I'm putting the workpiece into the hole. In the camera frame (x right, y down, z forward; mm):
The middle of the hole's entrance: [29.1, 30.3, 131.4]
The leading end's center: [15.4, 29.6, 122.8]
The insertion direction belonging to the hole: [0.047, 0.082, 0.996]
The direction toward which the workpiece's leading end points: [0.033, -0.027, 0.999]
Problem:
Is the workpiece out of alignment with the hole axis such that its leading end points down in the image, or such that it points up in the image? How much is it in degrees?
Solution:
up, 6°
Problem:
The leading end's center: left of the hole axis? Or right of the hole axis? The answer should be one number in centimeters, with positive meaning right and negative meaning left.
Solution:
-1.3
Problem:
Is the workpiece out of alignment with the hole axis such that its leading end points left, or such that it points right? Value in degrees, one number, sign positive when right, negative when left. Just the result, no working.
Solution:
-1
